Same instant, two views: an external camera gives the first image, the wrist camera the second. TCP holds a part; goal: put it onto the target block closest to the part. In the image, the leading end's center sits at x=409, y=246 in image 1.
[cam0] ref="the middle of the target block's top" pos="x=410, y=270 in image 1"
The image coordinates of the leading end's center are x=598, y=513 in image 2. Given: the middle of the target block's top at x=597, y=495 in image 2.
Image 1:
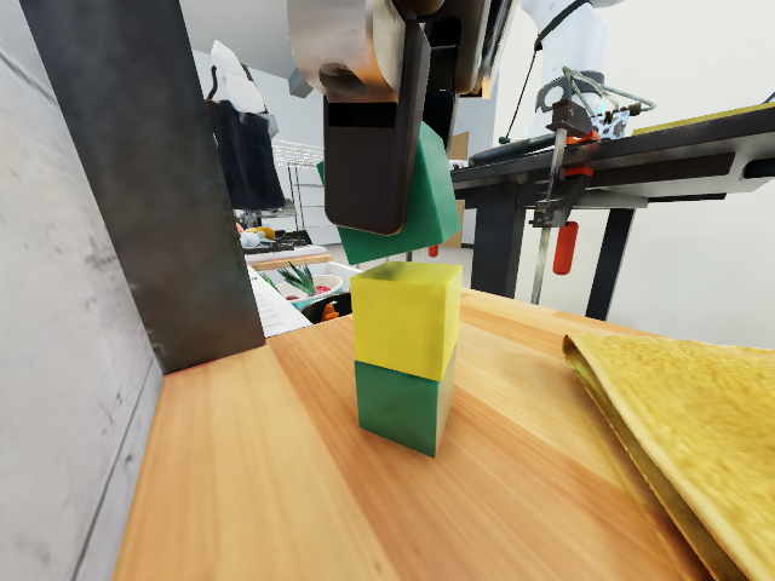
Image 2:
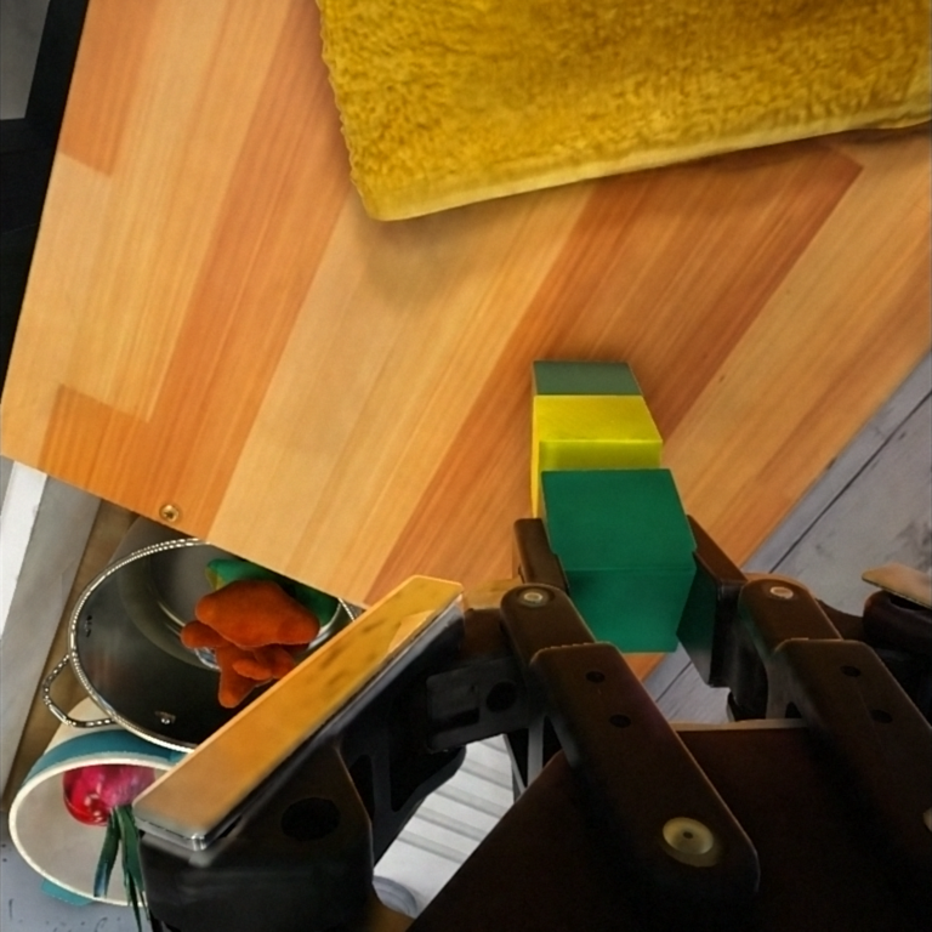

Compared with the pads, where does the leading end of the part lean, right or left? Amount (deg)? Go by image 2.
0°
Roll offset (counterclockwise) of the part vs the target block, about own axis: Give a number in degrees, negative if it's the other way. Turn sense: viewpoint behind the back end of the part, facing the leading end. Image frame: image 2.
-1
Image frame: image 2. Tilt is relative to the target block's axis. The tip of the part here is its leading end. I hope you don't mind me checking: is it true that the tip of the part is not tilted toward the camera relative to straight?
No
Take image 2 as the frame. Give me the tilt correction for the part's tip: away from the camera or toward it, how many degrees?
Away from the camera, 15°
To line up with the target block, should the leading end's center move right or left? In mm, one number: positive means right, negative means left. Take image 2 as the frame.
1
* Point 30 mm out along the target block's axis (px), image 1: x=410, y=169
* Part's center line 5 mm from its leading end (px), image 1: x=405, y=231
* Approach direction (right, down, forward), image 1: [0.03, 0.95, 0.30]
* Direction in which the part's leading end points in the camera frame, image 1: [0.28, 0.93, 0.23]
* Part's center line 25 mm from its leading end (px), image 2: x=616, y=598
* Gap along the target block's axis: 8 mm
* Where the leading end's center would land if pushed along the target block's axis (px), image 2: x=594, y=497
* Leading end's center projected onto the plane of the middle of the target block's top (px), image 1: x=409, y=269
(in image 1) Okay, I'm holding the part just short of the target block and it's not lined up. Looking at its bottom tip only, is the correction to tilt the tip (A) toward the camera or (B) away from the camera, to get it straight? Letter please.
B
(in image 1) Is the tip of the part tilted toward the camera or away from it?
toward
